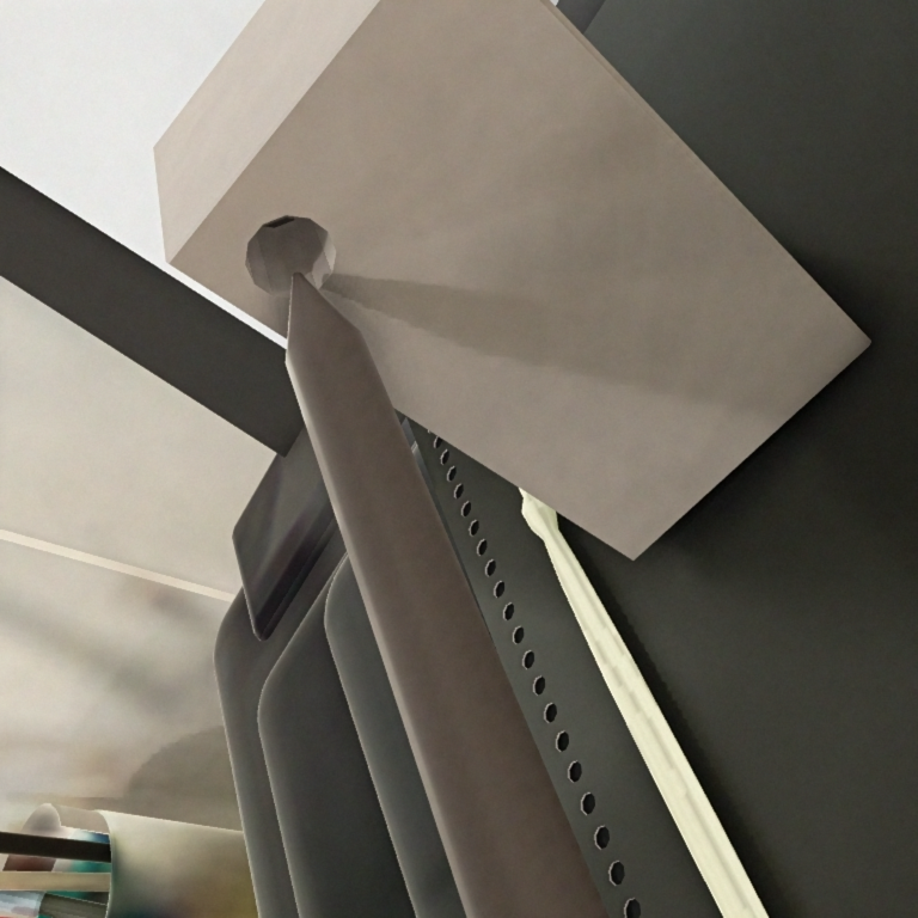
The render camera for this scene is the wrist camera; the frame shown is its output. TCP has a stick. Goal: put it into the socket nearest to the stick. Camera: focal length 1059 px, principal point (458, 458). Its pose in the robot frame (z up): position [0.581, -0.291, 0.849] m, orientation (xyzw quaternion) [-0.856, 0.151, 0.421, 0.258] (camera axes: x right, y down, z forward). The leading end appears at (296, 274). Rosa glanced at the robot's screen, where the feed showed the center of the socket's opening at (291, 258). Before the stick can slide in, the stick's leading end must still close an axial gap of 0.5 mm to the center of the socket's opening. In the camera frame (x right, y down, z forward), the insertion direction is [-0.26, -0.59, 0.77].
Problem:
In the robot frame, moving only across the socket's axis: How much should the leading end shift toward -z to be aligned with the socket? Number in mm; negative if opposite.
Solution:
-1
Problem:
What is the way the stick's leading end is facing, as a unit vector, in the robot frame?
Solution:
[-0.31, 0.94, 0.10]
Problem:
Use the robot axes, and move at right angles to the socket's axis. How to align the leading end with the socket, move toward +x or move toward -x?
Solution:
+x
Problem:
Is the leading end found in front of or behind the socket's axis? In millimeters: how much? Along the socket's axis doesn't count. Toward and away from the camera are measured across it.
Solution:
behind, 2 mm
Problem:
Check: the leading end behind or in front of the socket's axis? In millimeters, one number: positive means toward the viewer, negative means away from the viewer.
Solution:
-2
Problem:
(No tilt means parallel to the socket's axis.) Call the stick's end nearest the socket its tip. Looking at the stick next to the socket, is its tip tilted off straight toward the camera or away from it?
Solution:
Its tip is tilted off toward the camera.
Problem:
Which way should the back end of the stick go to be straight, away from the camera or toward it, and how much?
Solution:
Toward the camera, 7 degrees.
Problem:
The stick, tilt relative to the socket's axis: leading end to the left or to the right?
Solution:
left
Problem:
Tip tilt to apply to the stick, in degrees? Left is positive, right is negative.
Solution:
-2°
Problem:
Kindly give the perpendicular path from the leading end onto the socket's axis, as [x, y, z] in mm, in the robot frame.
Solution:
[1.2, 0.5, 1.3]
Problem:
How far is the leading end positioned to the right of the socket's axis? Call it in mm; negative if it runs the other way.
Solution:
0
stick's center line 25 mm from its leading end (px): (351, 420)
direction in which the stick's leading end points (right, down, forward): [-0.31, -0.66, 0.68]
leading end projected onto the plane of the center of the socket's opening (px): (296, 272)
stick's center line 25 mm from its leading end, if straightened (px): (336, 398)
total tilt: 7°
